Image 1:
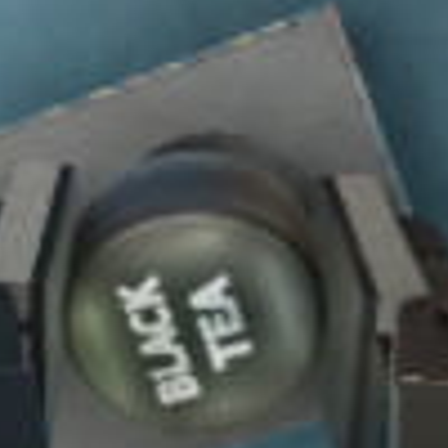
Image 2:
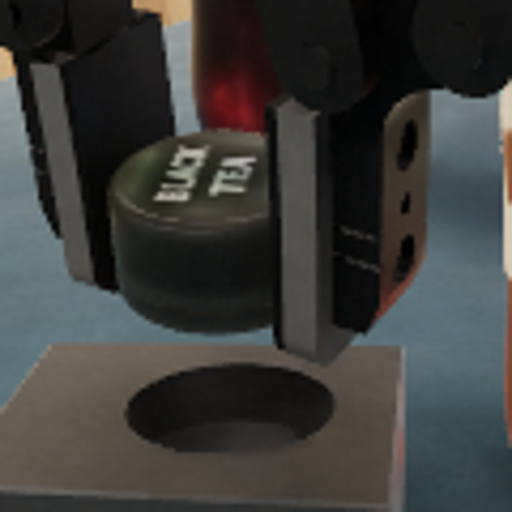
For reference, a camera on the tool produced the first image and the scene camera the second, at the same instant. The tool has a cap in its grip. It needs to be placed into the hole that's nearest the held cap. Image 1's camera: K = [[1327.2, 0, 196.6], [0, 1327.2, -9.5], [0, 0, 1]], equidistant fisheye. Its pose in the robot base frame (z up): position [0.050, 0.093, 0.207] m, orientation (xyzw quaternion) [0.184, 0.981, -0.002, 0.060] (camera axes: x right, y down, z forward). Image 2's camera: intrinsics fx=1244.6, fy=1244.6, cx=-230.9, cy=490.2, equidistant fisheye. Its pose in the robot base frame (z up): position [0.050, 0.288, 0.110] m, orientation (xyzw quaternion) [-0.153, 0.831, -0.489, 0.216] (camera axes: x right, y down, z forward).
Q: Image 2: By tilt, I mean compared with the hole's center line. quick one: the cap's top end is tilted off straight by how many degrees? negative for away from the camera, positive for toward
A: +14°
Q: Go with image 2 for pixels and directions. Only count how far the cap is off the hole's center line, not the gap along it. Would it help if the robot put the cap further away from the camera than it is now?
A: No
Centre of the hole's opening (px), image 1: (216, 247)
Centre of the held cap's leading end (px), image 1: (193, 267)
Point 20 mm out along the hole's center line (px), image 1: (199, 282)
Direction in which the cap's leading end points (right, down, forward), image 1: [-0.01, -0.23, 0.97]
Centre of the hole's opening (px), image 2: (229, 405)
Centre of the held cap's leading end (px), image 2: (221, 275)
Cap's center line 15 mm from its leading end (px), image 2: (212, 182)
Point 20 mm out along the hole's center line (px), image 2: (220, 276)
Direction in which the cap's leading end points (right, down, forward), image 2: [0.28, 0.74, 0.61]
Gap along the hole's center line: 19.5 mm
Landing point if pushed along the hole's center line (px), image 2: (231, 400)
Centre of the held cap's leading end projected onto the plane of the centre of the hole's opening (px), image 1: (210, 235)
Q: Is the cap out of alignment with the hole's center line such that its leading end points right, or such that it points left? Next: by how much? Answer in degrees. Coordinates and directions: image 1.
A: Left, 7°
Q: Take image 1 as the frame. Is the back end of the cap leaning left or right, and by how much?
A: Right, 7°
